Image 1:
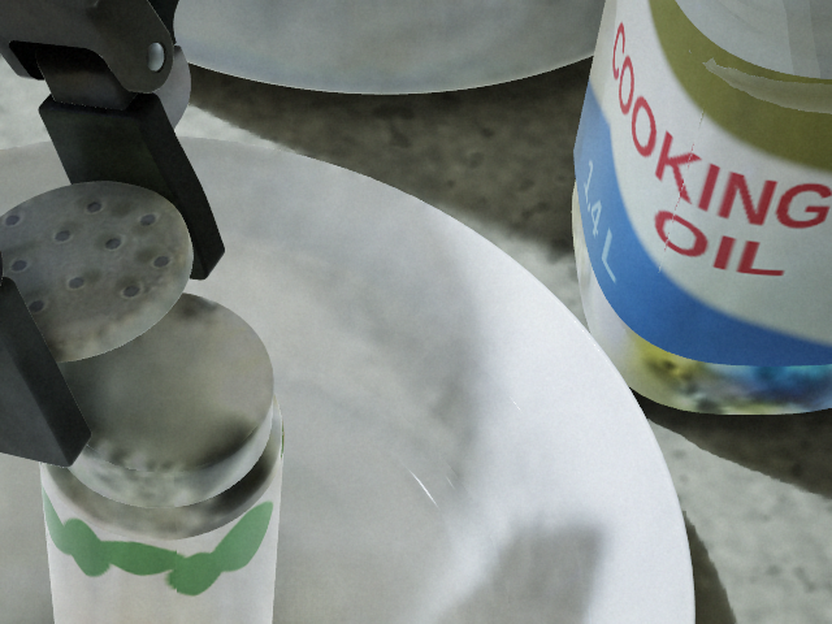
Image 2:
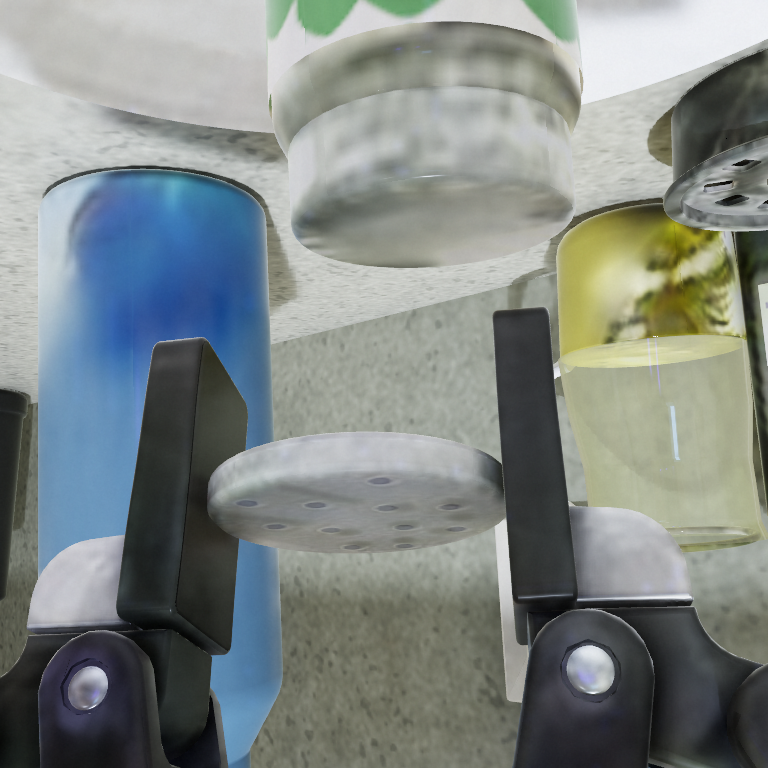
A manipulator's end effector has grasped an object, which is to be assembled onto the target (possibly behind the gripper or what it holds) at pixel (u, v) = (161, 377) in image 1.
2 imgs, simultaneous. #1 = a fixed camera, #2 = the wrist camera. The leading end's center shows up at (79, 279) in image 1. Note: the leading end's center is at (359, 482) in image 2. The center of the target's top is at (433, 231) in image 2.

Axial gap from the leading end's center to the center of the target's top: 36 mm

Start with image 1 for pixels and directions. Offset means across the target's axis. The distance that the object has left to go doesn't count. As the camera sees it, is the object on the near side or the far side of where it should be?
the near side
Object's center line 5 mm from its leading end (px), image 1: (71, 258)
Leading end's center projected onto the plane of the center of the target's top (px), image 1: (87, 402)
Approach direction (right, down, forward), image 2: [-0.05, -0.99, 0.14]

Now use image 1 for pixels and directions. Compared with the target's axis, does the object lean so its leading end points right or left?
Right

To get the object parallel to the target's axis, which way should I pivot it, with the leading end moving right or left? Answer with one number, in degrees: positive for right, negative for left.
-13
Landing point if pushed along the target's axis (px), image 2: (346, 220)
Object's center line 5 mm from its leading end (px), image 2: (360, 519)
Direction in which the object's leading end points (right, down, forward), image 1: [0.16, 0.70, 0.70]
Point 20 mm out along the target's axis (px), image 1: (159, 310)
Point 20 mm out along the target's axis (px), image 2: (442, 367)

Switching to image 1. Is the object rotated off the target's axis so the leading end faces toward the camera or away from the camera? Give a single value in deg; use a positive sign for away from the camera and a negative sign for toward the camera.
-10
